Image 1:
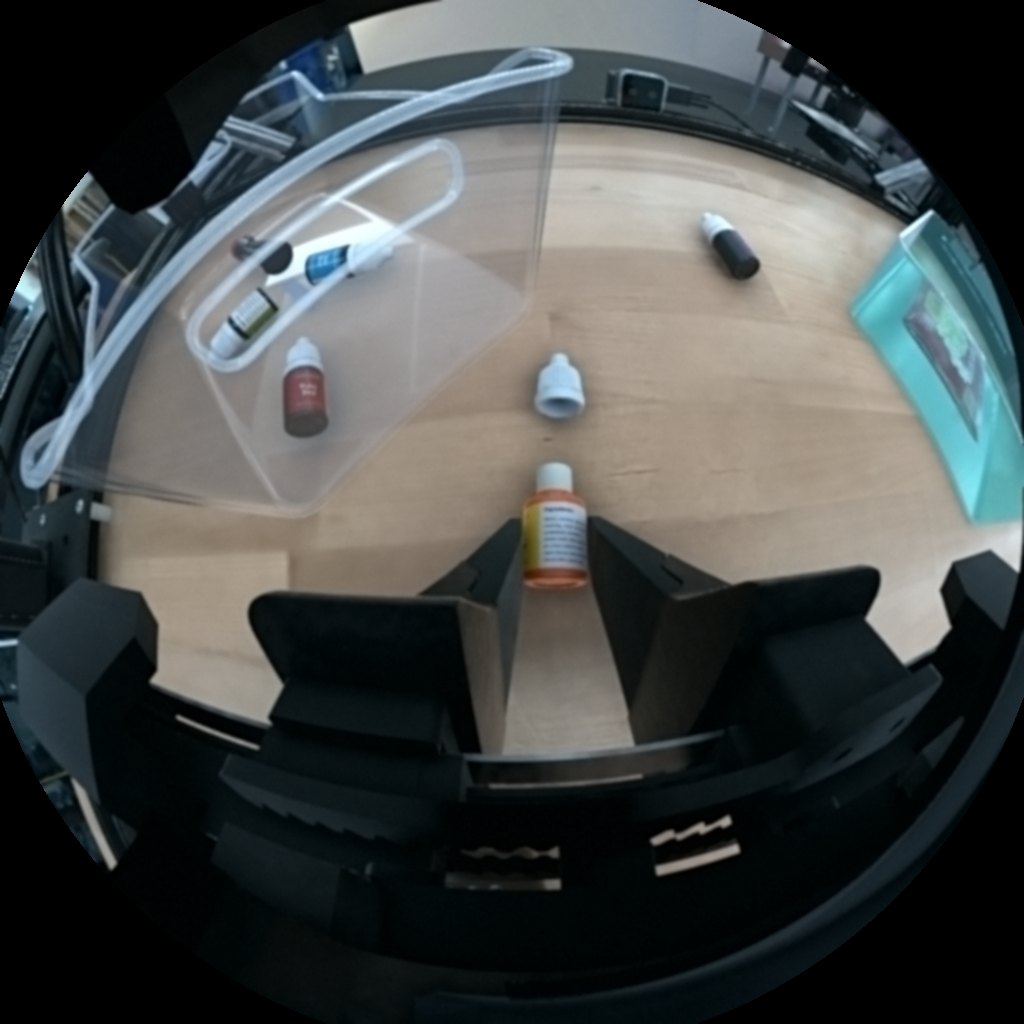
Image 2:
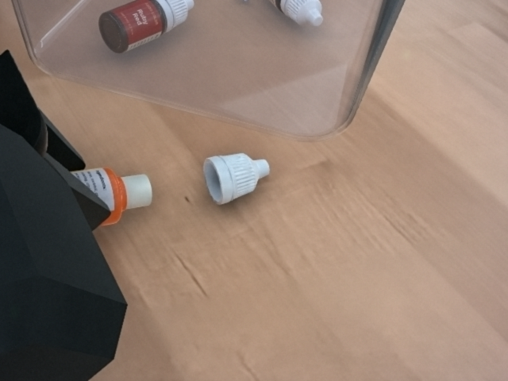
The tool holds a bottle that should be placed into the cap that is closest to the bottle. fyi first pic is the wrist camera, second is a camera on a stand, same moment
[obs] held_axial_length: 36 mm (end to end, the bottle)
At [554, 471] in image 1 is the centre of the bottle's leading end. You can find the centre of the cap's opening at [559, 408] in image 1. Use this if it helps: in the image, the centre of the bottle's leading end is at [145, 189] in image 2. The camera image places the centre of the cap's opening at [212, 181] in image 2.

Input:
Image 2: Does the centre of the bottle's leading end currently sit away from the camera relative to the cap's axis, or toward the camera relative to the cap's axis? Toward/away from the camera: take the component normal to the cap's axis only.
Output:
Toward
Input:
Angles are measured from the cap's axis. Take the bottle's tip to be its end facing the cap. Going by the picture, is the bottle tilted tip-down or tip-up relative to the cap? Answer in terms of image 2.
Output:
tip-down
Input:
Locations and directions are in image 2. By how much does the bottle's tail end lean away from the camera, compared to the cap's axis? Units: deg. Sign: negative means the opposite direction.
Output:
-9
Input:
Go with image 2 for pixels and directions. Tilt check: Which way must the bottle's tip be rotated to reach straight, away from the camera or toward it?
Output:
The tip must be rotated 9° toward the camera.
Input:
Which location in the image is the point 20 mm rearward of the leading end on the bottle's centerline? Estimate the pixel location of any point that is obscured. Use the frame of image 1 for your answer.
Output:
[554, 530]
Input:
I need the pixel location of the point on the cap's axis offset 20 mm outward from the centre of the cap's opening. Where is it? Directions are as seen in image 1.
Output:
[559, 462]
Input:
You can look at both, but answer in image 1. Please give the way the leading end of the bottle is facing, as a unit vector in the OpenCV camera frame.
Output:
[0.03, -0.93, 0.36]
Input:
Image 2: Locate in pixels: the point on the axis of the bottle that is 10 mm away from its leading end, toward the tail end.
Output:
[117, 194]
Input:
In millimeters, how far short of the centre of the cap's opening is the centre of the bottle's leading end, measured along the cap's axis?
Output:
24.2 mm
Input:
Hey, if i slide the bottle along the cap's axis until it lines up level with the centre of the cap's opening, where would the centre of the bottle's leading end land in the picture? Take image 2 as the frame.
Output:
[211, 172]
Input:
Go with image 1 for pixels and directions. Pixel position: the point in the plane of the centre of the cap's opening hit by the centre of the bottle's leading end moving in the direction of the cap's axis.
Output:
[554, 403]
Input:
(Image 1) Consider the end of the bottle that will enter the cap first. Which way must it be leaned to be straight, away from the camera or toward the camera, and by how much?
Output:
Toward the camera, 10°
